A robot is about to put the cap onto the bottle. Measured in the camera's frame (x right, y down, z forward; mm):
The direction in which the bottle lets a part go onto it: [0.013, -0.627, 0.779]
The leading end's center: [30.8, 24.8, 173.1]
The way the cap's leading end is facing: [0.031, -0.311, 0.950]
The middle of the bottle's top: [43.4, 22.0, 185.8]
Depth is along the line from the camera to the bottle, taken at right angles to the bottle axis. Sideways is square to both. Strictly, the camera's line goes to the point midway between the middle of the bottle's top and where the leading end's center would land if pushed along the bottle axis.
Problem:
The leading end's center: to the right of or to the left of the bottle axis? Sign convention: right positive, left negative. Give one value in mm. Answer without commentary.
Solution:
-10.4

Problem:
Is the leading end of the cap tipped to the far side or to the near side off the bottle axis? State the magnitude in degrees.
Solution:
Far side, 20°

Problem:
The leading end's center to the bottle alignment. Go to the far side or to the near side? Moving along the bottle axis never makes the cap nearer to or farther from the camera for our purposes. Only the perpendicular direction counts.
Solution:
Far side

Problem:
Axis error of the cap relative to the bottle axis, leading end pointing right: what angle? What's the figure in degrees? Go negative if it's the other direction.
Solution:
-4
